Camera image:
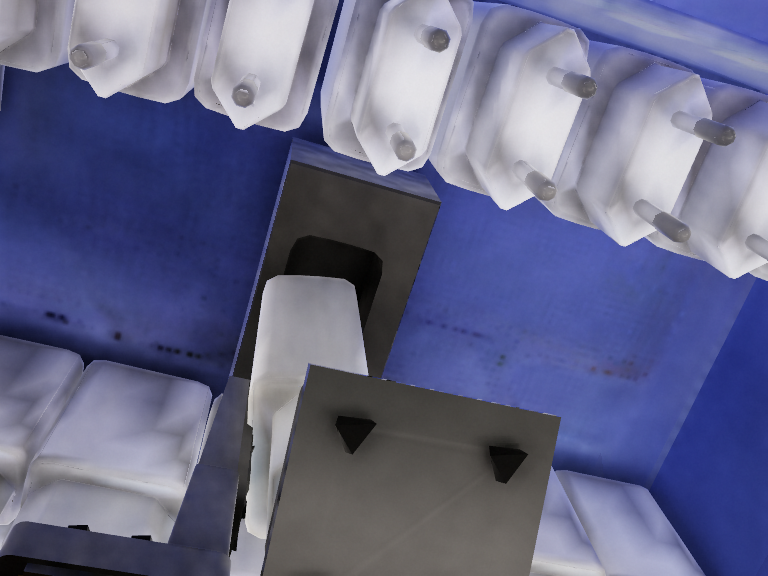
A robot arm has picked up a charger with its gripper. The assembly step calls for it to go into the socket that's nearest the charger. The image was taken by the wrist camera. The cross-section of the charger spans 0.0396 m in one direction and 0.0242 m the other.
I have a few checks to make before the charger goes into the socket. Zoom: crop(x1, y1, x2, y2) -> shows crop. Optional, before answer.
crop(110, 140, 450, 480)
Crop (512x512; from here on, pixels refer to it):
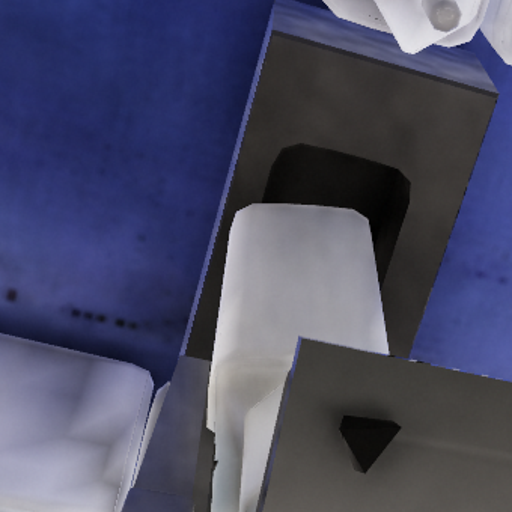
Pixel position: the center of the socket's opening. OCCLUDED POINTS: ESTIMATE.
(318, 258)
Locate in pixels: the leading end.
(296, 306)
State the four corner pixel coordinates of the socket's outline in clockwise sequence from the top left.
(280, 135), (419, 172), (354, 371), (222, 341)
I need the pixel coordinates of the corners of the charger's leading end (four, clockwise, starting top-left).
(231, 198), (374, 206), (355, 405), (223, 400)
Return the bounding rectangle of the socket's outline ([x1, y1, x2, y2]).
[222, 135, 419, 371]
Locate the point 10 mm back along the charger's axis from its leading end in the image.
(296, 332)
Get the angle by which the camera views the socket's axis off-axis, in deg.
23
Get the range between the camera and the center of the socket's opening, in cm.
20.4 cm
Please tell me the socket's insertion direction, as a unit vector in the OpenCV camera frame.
[-0.09, -0.37, 0.93]
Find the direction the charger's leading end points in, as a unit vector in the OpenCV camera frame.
[-0.09, -0.38, 0.92]
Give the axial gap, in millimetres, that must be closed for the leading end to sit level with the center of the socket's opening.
3 mm
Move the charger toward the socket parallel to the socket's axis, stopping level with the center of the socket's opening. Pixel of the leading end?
(296, 299)
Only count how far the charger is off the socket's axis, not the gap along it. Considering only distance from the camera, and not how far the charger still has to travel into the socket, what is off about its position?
It is too far from the camera
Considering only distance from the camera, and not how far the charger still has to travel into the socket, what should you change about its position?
Move it closer to the camera
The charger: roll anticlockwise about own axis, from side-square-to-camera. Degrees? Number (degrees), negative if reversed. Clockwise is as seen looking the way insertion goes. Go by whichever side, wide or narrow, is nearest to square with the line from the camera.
-3
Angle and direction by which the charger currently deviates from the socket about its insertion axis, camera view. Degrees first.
12° counterclockwise
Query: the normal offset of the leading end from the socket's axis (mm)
9
